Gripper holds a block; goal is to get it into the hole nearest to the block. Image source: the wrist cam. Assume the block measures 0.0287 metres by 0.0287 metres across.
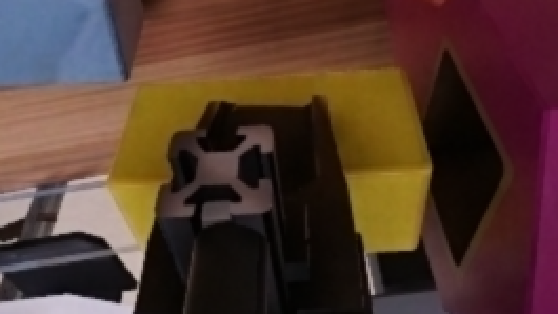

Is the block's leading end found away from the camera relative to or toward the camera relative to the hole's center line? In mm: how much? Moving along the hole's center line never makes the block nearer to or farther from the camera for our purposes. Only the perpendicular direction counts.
away, 12.4 mm
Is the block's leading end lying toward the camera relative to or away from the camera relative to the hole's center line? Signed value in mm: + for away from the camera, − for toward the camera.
+12.4
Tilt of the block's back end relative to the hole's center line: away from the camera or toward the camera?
away
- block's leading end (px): [412, 158]
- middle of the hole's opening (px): [451, 156]
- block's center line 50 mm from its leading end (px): [185, 169]
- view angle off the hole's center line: 69 degrees
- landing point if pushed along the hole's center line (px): [429, 157]
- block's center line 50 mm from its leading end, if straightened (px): [179, 167]
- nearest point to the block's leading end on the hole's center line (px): [432, 157]
